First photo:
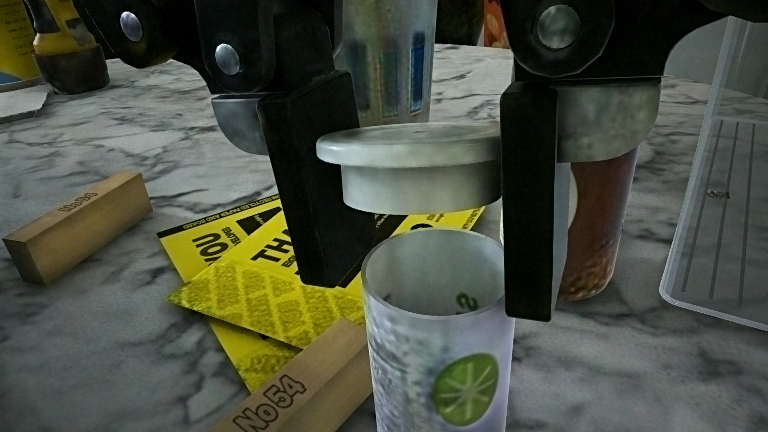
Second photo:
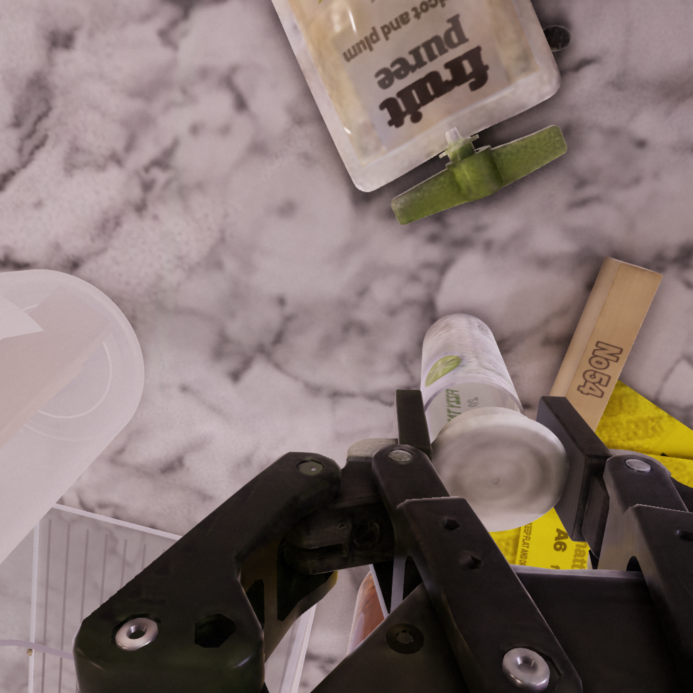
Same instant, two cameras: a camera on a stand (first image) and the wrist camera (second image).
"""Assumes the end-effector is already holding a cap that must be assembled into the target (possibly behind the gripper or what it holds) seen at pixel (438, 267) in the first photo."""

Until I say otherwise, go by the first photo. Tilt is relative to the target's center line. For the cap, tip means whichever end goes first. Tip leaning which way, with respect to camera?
Toward the camera.
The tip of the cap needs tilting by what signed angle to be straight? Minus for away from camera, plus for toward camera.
-15°
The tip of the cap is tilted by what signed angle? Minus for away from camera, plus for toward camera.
+15°
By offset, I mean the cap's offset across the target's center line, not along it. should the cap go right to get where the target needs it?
yes
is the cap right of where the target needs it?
no
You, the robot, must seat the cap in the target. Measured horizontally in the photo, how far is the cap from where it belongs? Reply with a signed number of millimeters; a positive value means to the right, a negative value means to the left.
-3 mm
